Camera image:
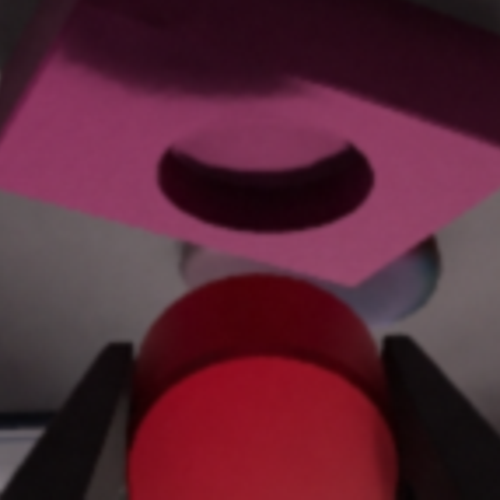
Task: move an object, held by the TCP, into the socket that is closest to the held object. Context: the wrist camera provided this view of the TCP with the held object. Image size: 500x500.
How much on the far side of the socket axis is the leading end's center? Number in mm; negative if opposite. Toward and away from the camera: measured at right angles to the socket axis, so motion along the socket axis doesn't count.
-6.2
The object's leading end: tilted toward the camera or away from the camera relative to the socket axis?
away
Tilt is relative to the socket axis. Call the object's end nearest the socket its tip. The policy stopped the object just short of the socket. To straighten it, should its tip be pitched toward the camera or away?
Its tip should be pitched toward the camera.
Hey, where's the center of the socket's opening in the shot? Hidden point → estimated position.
(264, 181)
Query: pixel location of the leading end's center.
(258, 385)
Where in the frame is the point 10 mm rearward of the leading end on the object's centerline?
(261, 446)
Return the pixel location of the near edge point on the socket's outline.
(265, 119)
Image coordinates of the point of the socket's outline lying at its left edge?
(156, 178)
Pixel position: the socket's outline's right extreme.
(373, 184)
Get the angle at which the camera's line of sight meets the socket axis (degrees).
59.2
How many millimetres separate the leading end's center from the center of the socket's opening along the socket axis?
31.5 mm
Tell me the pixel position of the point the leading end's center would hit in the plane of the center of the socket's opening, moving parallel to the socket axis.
(262, 158)
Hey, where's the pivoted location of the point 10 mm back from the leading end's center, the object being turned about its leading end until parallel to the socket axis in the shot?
(256, 478)
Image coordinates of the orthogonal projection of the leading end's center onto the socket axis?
(260, 403)
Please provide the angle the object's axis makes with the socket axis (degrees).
33.9
